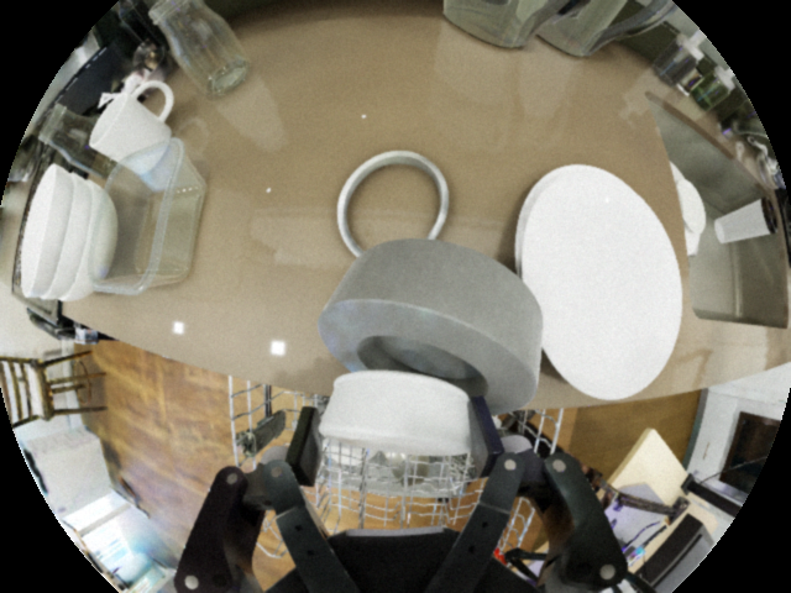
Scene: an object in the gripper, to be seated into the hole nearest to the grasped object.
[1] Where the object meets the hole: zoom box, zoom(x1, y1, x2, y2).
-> zoom(280, 270, 530, 520)
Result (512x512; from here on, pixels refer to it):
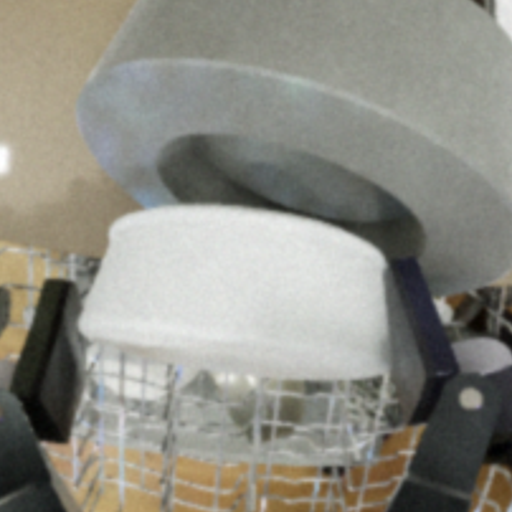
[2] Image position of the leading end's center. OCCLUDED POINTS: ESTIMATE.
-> (247, 251)
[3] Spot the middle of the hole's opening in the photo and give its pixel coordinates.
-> (286, 214)
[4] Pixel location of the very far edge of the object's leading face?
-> (238, 282)
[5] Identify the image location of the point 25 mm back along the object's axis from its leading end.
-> (234, 349)
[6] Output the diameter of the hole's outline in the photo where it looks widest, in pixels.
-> 285 px
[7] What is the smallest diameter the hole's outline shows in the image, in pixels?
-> 107 px
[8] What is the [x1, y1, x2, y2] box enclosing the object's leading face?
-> [116, 199, 382, 285]
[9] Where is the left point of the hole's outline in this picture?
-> (155, 164)
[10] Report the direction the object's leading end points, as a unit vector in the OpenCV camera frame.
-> [0.13, -0.79, 0.59]
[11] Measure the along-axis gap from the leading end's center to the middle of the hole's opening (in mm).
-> 13.0 mm
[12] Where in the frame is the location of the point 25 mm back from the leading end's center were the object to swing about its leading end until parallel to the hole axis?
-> (210, 343)
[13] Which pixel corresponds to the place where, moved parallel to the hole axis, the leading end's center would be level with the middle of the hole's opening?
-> (265, 207)
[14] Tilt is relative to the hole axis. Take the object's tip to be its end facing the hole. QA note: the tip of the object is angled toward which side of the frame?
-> Left
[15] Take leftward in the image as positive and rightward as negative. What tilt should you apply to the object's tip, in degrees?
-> -13°
